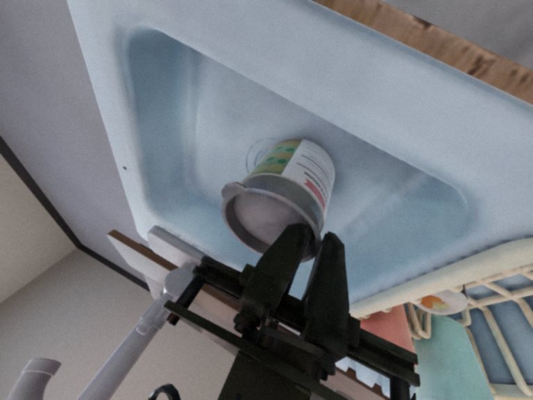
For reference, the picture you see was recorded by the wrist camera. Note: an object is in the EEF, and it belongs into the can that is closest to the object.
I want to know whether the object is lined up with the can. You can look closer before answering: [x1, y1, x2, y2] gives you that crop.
[180, 130, 360, 310]
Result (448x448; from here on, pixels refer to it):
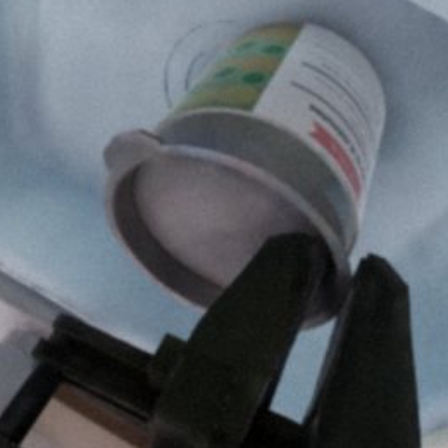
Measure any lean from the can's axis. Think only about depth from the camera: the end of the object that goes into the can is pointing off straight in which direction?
Toward the camera
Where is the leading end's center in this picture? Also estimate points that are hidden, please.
(232, 222)
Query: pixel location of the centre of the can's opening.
(239, 209)
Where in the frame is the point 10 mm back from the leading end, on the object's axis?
(218, 250)
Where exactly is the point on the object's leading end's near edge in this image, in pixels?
(271, 148)
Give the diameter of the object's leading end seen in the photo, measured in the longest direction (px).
227
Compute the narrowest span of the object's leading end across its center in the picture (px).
141
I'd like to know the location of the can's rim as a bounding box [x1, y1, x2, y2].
[141, 111, 351, 285]
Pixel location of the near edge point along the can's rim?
(281, 127)
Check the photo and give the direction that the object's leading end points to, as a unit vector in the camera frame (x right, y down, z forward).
[0.39, -0.63, 0.67]
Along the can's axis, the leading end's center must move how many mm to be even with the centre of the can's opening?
4.8 mm
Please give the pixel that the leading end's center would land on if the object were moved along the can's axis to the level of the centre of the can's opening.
(238, 211)
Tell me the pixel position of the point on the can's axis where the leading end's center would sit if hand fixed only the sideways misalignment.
(233, 220)
